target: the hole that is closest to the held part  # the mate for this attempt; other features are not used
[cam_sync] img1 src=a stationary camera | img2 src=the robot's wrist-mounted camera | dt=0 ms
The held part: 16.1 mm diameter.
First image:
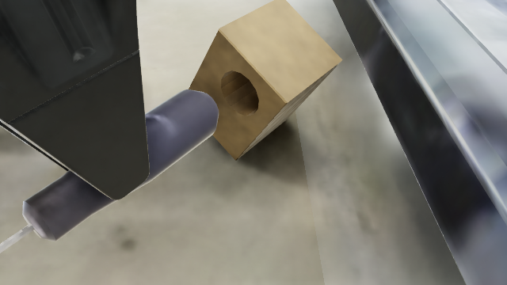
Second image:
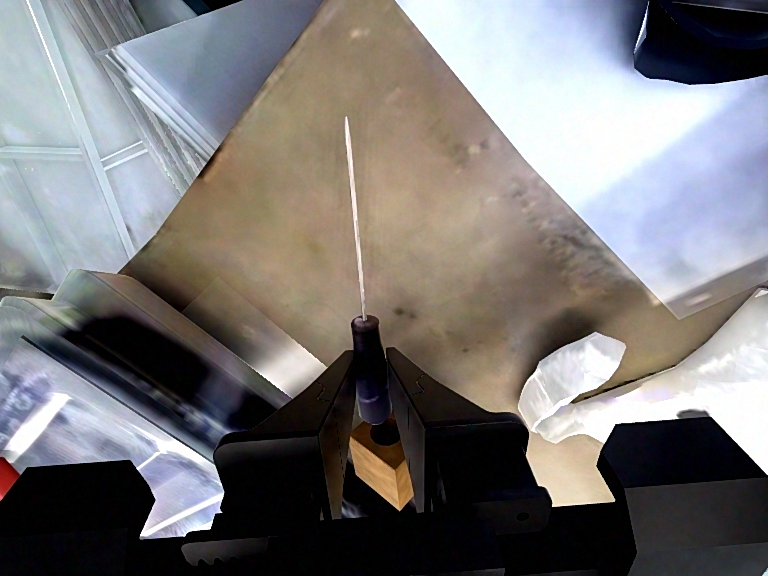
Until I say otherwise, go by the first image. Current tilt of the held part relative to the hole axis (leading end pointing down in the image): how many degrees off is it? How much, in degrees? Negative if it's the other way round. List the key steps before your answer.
Leading end at [207, 105]
50 mm back along its center line: [62, 206]
If it were straight, that would be at [60, 202]
The difference has a component of 4.1 px down in the image
At about 4.25 px/mm, that's 4.1 / 4.25 = 1.0 mm
Its back end leans asin(1.0 / 50) = 1° that way, so its leading end points up in the image
=> -1

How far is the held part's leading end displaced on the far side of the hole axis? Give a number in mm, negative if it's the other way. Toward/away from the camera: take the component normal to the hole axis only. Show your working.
The first image: leading end at [207, 105], hole at [239, 93]
The second image: leading end at [376, 417], hole at [386, 431]
Let g be the gap along the axis, d the offset away from the first image's camera, and s the offset downward in the first image
s ≈ -2.5 mm
In the first image it looks 10.1 mm out along the axis: 0.78 g + 0.62 d + 0.01 s = 10.1
In the second image it looks -4.1 mm across the axis (right is positive): 0.89 d - 0.46 s = -4.1
Solving: g = 17.7 mm, d = -5.9 mm
=> -5.9

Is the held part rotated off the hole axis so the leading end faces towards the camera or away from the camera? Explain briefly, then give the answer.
If it were straight, the held part would be seen about 56° from end-on
It's seen about 58° from end-on
Its back end leans 58 - 56 = 2° away from the camera, so its leading end points towards the camera
=> towards
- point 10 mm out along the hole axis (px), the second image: [385, 418]
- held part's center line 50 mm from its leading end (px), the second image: [366, 334]
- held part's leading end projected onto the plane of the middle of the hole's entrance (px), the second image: [379, 440]
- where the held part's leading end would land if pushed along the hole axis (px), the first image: [244, 81]
